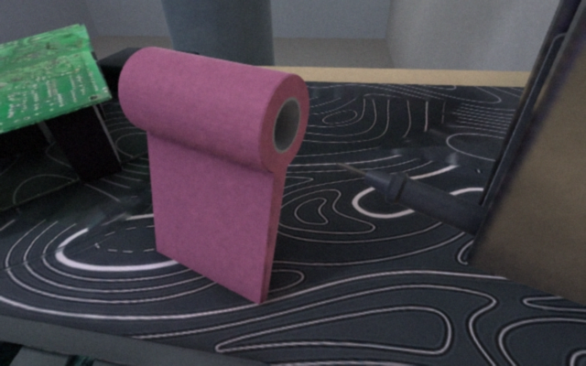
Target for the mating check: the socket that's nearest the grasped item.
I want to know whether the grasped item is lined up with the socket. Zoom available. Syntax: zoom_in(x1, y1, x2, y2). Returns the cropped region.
zoom_in(240, 20, 520, 300)
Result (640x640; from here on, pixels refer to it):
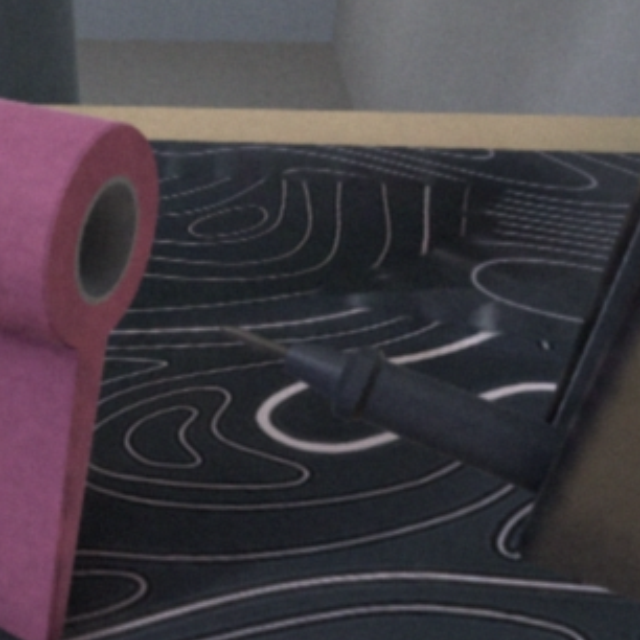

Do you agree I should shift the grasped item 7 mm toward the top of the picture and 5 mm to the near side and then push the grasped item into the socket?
No. Tilt the grasped item's tail end 6° toward the top of the picture and 4° to the near side, pivoting on its leading end. Then make that move, and push it straight in.

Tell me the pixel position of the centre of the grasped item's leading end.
[217, 325]

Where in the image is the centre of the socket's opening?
[108, 241]

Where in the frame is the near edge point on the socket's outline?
[82, 232]

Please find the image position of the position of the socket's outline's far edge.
[131, 249]

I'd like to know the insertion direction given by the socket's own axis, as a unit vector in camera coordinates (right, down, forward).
[-0.88, -0.30, 0.38]

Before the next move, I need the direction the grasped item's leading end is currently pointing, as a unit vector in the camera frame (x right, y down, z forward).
[-0.87, -0.39, 0.30]

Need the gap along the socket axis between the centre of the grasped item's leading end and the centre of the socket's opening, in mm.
16 mm

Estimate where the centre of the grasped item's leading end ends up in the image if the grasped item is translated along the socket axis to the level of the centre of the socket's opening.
[109, 293]
